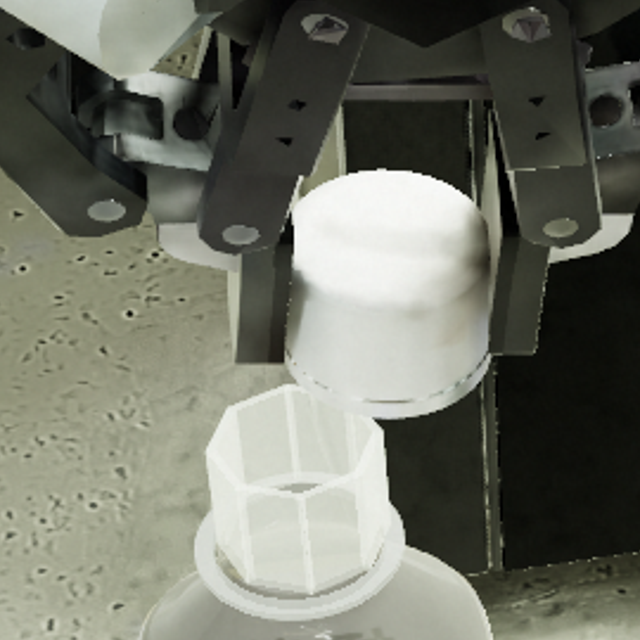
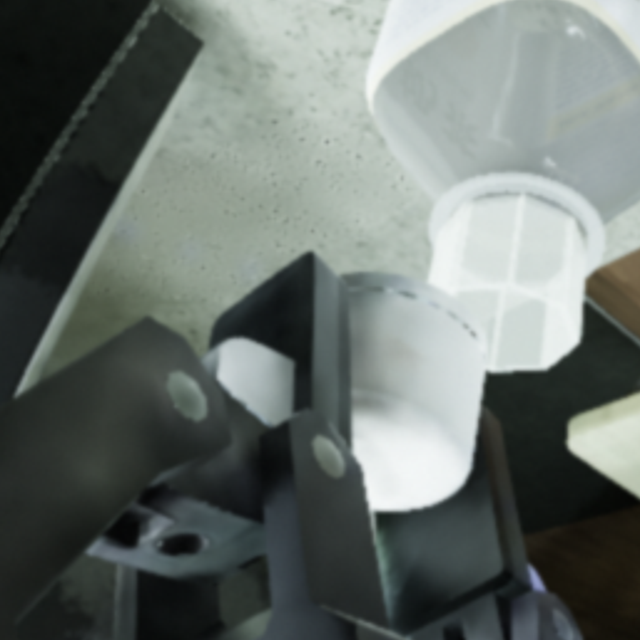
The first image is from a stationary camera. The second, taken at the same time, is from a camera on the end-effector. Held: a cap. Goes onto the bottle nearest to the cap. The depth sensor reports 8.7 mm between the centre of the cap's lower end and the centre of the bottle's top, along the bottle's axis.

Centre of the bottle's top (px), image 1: (295, 440)
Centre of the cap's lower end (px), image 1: (387, 347)
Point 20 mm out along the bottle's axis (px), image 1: (285, 337)
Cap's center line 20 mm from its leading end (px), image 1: (386, 246)
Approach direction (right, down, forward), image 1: [0.05, 0.74, 0.67]
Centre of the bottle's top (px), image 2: (500, 330)
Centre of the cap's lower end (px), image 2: (388, 339)
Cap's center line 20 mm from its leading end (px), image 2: (362, 446)
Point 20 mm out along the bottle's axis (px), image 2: (484, 435)
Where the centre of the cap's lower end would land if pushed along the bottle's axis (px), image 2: (399, 296)
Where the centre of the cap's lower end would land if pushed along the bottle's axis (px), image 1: (390, 391)

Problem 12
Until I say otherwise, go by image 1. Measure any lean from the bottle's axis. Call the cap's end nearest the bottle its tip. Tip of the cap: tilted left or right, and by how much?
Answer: Left by 3°

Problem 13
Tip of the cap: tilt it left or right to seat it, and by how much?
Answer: Right by 3°

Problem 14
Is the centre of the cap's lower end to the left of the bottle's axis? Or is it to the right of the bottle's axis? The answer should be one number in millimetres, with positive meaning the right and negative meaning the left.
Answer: +14.8

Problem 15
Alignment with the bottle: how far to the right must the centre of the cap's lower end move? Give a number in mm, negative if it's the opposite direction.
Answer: -14.8

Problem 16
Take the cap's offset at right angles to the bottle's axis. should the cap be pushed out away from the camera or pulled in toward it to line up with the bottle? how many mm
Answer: pulled in toward the camera, 9.4 mm

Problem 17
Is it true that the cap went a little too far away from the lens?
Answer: Yes

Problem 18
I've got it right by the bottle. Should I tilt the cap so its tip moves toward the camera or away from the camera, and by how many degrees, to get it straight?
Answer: Tip toward the camera, 3°

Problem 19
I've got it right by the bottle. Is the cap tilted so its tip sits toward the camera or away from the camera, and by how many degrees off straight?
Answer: Tip away from the camera, 3°
